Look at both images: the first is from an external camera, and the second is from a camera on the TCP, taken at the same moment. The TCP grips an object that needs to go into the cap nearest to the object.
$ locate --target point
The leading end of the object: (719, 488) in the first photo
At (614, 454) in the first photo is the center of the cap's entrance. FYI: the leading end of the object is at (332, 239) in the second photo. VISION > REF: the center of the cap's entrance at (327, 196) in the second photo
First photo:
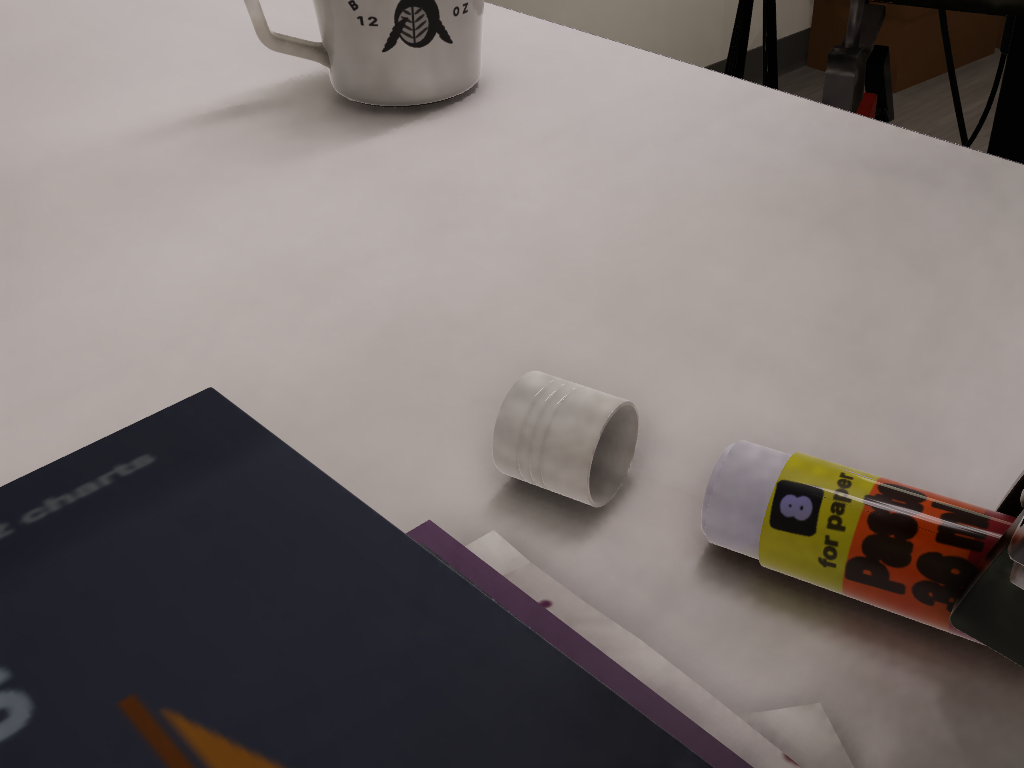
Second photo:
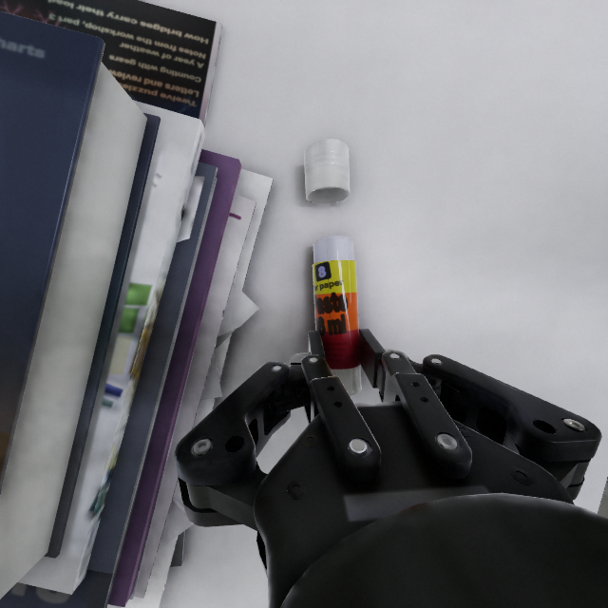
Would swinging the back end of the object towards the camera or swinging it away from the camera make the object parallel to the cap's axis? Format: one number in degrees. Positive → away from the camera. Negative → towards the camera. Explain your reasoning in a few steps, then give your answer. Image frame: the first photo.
If it were straight, the object would be seen about 75° from end-on
It's seen about 75° from end-on
Its back end leans 75 - 75 = 0°
Answer: 0
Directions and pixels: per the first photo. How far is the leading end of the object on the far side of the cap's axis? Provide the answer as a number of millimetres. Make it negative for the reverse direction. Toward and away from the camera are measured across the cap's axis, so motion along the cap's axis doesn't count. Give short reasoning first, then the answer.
The first photo: leading end at (719, 488), cap at (614, 454)
The second photo: leading end at (332, 239), cap at (327, 196)
Let g be the gap along the axis, d the offset away from the first photo's camera, and s the offset downward in the first photo
s ≈ -0.5 mm
In the first photo it looks 27.5 mm out along the axis: 0.93 g + 0.36 d = 27.5
In the second photo it looks 2.3 mm across the axis (right is positive): 0.63 d - 0.77 s = 2.3
Solving: g = 28.4 mm, d = 3.0 mm
Answer: 3.0
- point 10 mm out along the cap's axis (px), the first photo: (649, 466)
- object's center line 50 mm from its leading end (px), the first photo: (922, 555)
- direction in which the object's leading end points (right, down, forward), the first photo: [-0.85, -0.26, 0.45]
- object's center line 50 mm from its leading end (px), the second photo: (336, 313)
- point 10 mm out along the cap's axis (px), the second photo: (328, 211)
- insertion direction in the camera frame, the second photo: [-0.04, -1.00, -0.03]
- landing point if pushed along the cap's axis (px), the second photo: (331, 197)
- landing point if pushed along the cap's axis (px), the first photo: (618, 454)
